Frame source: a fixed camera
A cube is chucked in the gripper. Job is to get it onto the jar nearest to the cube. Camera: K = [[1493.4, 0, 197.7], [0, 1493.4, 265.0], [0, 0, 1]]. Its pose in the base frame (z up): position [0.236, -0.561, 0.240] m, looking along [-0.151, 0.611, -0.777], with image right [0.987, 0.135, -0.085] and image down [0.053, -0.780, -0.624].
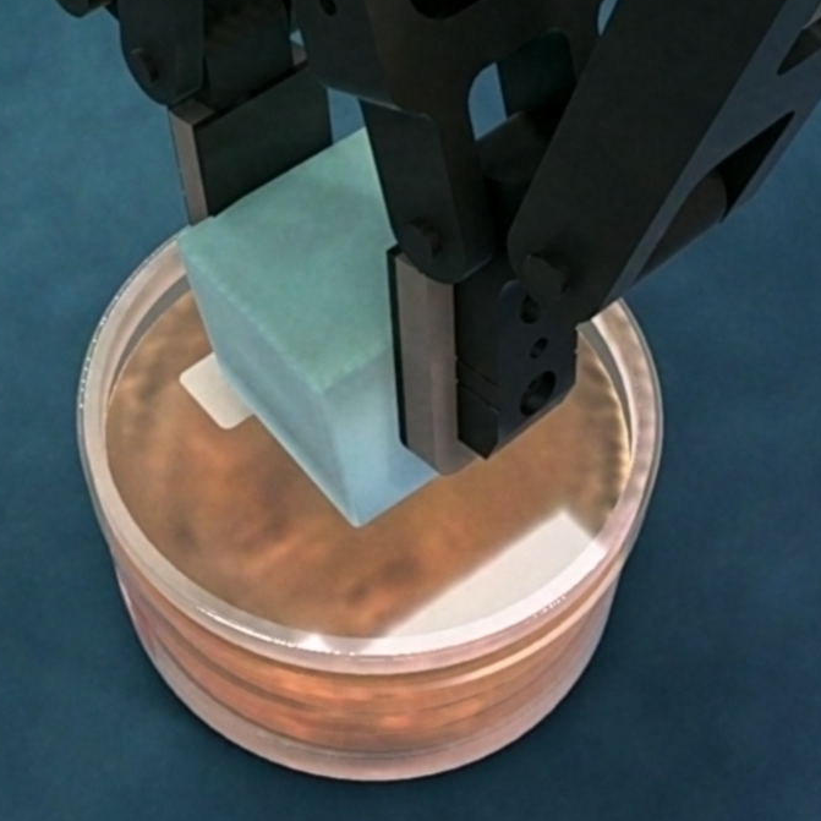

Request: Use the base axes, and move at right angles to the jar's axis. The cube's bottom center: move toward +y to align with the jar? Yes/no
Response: yes
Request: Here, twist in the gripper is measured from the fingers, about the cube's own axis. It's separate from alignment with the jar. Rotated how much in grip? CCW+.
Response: -8°
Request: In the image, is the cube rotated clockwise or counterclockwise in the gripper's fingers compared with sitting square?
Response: clockwise
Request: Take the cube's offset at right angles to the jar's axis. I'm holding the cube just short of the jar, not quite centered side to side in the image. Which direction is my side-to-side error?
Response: Rightward.
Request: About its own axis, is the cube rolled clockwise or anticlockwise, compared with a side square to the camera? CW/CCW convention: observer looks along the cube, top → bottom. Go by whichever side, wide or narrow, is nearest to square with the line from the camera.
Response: anticlockwise
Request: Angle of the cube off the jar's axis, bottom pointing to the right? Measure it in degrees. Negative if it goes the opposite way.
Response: 9
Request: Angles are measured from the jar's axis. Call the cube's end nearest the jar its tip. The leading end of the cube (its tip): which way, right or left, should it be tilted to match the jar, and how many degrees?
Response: Left, 9°
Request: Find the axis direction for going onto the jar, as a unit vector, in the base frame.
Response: [0.00, 0.00, -1.00]
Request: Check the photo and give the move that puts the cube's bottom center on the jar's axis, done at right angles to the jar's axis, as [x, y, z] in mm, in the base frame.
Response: [-3.8, 4.7, 0.0]
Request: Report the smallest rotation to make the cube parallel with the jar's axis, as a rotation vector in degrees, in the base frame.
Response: [4, 9, 0]
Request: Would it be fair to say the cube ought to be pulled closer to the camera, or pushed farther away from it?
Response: pushed
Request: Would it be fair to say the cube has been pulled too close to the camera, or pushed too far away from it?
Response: pulled
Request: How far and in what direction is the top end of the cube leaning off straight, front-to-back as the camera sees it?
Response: 5° away from the camera
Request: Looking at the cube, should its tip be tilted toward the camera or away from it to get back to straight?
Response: away
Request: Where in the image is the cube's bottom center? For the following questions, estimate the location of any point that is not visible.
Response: x=387, y=384
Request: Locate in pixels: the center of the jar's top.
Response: x=363, y=386
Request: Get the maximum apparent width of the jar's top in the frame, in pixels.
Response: 586
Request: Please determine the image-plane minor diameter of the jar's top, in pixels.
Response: 486
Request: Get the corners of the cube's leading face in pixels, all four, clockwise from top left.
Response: x=220, y=377, x=413, y=256, x=567, y=392, x=356, y=533
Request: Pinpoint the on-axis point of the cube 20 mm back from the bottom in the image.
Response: x=366, y=293
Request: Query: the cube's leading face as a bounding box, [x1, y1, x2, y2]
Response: [220, 256, 567, 533]
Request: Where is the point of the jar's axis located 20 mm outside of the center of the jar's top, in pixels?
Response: x=363, y=307
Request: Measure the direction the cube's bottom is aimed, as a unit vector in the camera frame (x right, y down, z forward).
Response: [0.23, 0.68, 0.70]
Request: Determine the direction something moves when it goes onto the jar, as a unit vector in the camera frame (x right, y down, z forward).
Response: [0.09, 0.62, 0.78]
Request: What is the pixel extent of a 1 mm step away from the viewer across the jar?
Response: 5.5
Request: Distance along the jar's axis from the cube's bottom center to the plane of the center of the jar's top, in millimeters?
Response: 7.9 mm
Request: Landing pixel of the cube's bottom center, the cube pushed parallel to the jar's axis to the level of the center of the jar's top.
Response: x=386, y=414
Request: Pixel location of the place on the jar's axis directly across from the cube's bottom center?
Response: x=363, y=356
